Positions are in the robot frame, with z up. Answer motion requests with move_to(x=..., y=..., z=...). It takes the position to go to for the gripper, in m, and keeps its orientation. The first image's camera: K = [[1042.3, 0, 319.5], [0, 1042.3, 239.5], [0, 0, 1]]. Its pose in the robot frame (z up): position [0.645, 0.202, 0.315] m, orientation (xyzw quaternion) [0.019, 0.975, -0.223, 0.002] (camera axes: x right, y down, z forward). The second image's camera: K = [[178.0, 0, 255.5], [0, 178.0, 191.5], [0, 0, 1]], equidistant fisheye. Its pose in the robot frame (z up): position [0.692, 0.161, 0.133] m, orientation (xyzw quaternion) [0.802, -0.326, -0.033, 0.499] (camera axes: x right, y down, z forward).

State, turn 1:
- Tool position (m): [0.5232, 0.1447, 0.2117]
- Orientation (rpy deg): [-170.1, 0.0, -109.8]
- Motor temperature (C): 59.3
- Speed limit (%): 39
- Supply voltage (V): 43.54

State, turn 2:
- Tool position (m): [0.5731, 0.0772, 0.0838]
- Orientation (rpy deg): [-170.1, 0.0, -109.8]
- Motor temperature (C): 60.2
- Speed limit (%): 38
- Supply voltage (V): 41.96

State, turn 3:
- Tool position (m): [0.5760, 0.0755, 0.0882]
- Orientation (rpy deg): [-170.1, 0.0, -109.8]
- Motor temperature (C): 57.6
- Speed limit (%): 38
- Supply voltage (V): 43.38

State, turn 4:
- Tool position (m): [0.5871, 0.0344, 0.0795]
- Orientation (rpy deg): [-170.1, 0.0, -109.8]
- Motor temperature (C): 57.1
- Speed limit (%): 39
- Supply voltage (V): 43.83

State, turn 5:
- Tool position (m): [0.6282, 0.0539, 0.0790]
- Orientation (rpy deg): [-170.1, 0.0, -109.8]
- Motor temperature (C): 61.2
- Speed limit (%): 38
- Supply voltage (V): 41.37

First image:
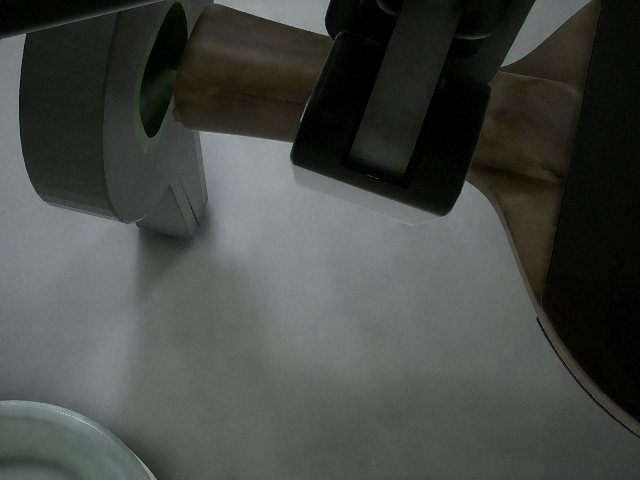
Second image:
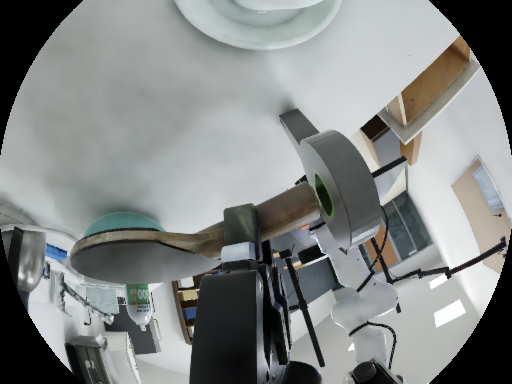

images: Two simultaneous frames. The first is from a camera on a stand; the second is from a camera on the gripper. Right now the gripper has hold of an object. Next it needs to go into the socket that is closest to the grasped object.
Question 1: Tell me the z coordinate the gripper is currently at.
0.0790 m

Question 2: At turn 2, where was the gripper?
[0.5731, 0.0772, 0.0838]

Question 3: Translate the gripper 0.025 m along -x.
move_to(x=0.6032, y=0.0539, z=0.0790)
